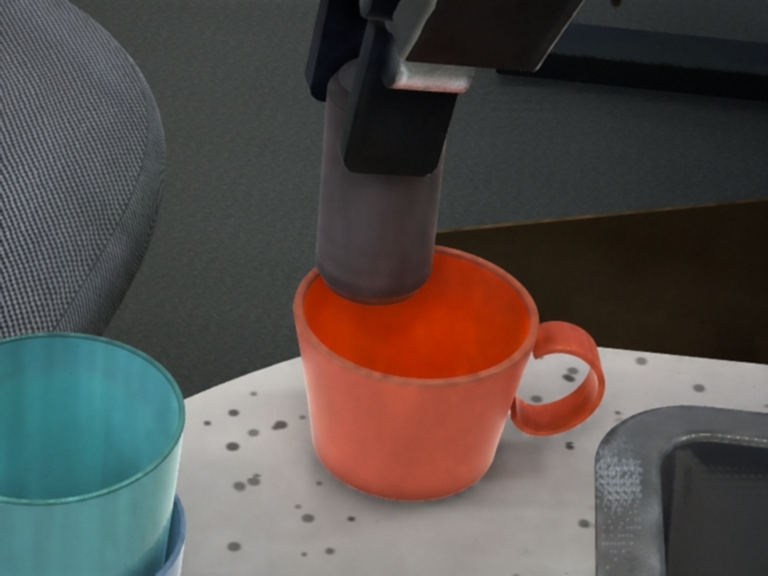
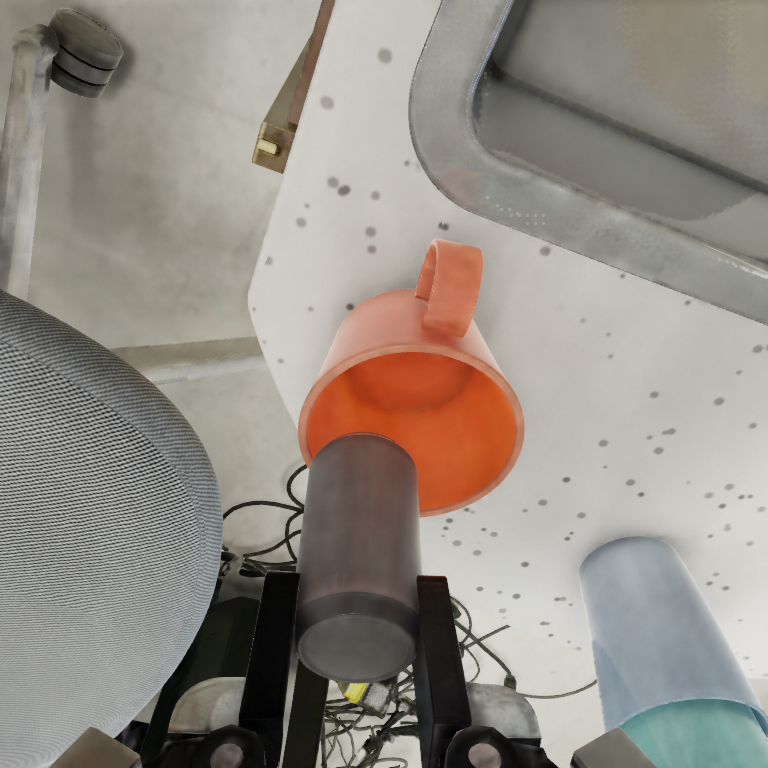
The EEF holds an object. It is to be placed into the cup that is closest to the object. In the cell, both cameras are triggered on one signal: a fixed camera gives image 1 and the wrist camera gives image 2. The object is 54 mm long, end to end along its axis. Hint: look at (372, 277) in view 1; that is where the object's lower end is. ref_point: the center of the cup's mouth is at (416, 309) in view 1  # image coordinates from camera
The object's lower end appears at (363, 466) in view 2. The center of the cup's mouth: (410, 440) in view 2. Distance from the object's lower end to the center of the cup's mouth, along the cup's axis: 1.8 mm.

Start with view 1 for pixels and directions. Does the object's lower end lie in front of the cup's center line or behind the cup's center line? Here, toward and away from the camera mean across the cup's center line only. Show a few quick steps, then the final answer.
View 1: leading end at (372, 277), cup at (416, 309)
View 2: leading end at (363, 466), cup at (410, 440)
Let g be the gap along the axis, d the offset away from view 1's camera, and s the offset to the right in view 1
s ≈ -11.2 mm
In view 1 it looks 6.5 mm out along the axis: 0.82 g + 0.57 d + 0.01 s = 6.5
In view 2 it looks -12.6 mm across the axis (right is positive): -0.92 d + 0.38 s = -12.6
Solving: g = 1.8 mm, d = 9.1 mm
So: behind
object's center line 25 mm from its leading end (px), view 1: (380, 188)
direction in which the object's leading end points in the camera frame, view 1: [-0.08, 0.82, 0.57]
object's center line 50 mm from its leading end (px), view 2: (356, 634)
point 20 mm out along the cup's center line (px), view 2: (413, 496)
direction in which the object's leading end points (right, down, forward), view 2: [0.00, -0.58, 0.81]
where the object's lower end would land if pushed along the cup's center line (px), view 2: (363, 461)
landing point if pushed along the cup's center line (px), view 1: (371, 283)
